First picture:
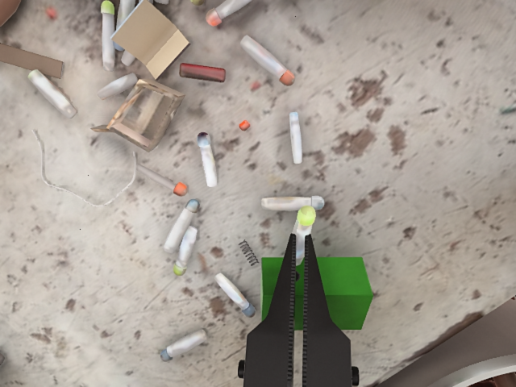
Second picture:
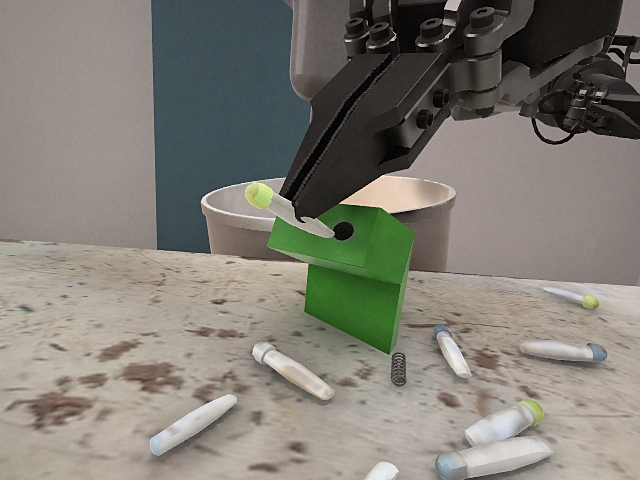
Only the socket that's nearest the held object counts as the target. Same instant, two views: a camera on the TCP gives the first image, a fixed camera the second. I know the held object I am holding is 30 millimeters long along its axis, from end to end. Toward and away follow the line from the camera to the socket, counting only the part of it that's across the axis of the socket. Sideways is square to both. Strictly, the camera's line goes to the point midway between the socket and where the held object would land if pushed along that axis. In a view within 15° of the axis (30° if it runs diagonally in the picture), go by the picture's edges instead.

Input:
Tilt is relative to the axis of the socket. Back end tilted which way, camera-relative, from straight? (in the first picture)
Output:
Toward the camera.
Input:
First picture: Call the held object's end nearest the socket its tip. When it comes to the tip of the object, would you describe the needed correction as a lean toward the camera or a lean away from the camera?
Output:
Toward
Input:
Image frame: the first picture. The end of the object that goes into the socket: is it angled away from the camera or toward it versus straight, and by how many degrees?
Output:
Away from the camera, 2°
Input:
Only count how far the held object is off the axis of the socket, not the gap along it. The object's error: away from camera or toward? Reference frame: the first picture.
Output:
Away from the camera.
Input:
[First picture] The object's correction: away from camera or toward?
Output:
Toward the camera.
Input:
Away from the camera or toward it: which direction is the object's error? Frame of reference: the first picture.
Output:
Away from the camera.
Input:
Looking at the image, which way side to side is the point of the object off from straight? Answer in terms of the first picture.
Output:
Left
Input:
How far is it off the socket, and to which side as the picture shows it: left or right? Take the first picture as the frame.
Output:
1.1 mm to the right
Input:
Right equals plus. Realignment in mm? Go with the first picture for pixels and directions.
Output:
-1.1 mm
